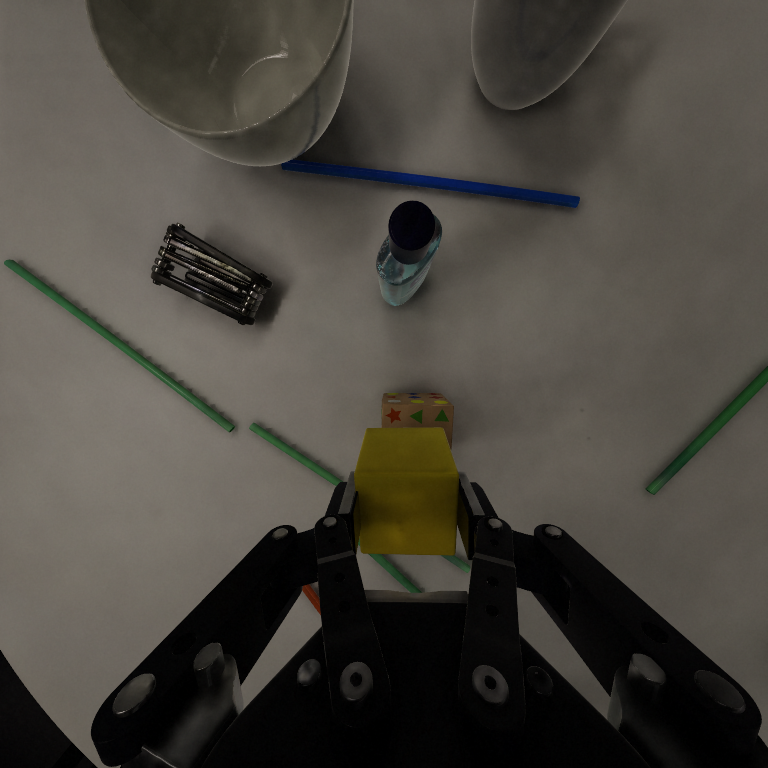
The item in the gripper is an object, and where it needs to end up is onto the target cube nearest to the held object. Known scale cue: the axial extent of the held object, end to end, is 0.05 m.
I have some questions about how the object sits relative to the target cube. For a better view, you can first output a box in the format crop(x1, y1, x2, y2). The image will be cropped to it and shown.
crop(310, 370, 510, 570)
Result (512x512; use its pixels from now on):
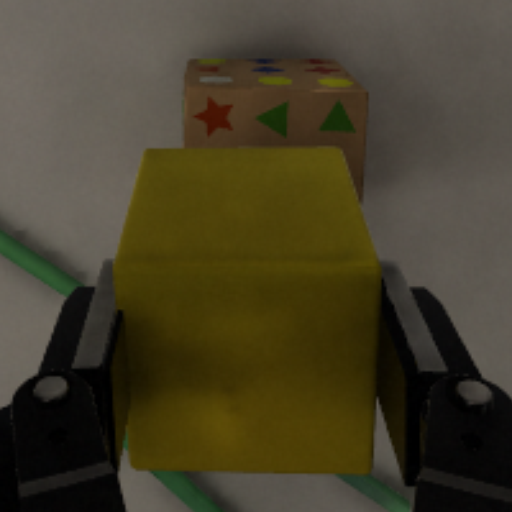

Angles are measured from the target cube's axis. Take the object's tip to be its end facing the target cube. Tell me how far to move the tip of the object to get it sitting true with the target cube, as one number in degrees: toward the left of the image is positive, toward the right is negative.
2°

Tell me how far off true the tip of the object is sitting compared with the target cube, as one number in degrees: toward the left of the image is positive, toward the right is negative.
-2°

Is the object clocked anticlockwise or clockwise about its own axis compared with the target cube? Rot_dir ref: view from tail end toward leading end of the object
anticlockwise

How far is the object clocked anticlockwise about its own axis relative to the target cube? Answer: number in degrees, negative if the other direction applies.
3

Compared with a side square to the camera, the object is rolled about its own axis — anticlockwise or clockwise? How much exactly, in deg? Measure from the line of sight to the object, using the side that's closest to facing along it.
clockwise, 1 degree

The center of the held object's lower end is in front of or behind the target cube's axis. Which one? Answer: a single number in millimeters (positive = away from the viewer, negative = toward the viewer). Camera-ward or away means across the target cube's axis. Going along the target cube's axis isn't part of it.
3

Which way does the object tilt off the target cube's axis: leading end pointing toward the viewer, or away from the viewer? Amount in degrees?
toward, 10 degrees

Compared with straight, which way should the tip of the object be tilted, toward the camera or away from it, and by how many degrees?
Away from the camera, 10°

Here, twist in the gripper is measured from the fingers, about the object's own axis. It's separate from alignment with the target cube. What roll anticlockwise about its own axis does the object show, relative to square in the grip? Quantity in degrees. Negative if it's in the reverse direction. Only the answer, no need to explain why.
0
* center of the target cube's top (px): [273, 178]
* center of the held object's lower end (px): [243, 231]
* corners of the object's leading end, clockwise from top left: [142, 145], [342, 144], [336, 312], [152, 311]
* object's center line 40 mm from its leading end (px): [246, 341]
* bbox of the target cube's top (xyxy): [180, 85, 370, 268]
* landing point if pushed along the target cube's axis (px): [239, 194]
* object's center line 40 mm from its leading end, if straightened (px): [250, 310]
